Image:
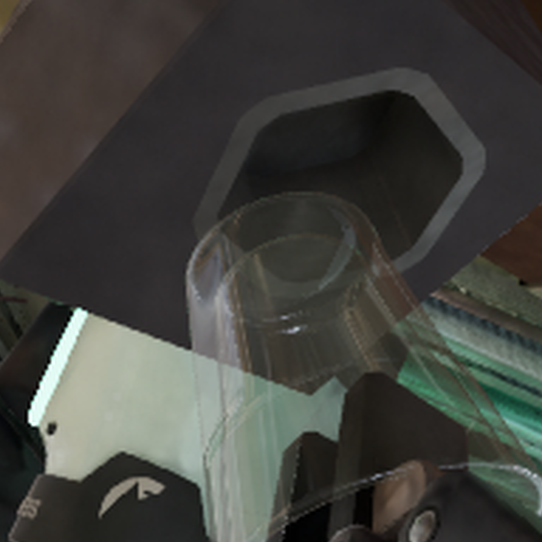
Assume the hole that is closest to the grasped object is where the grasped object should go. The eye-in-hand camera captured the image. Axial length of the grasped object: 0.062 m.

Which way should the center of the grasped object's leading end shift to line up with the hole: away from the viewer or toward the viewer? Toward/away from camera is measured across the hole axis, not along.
toward
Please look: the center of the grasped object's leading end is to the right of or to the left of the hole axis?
left
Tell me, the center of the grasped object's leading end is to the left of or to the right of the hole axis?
left
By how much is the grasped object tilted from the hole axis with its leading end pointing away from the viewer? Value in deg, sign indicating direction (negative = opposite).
-4
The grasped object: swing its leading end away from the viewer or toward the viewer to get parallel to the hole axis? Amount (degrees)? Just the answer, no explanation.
away, 4°
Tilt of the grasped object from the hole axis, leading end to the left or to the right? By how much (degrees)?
left, 1°
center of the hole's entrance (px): (342, 194)
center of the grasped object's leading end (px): (278, 257)
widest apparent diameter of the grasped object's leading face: 192 px
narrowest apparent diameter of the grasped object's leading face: 121 px
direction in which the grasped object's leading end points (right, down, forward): [-0.29, -0.82, 0.50]
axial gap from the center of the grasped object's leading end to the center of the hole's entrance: 3.5 mm
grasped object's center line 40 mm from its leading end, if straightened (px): (335, 430)
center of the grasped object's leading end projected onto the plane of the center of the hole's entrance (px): (274, 244)
